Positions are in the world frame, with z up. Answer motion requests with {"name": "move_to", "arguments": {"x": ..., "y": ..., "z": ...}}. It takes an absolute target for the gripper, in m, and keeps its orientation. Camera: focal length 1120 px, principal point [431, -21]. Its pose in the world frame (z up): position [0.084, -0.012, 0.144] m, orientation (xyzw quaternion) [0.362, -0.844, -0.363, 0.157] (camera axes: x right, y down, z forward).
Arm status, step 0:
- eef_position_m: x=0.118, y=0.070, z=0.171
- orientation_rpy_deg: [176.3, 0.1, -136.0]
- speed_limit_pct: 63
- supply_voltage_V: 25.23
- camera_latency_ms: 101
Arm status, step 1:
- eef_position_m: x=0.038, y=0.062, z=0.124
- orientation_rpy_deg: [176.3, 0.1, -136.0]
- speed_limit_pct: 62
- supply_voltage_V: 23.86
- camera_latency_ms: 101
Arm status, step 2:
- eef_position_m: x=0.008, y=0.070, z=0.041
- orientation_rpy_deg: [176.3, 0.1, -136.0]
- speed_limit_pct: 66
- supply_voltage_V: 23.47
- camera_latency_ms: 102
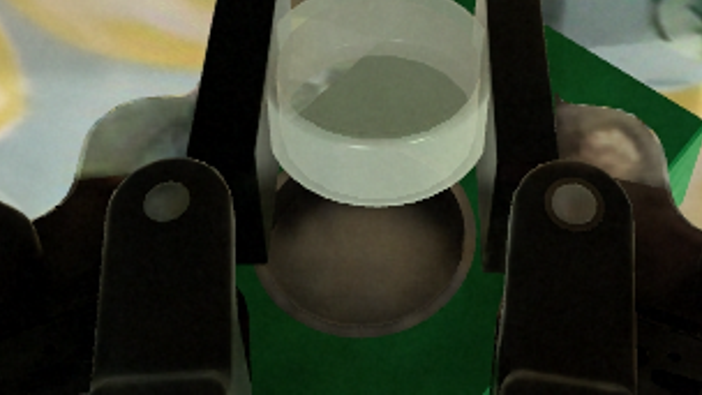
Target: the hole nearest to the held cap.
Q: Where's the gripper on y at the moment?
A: 0.070 m
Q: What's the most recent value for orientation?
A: [176.3, 0.1, -136.0]
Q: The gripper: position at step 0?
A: x=0.118, y=0.070, z=0.171
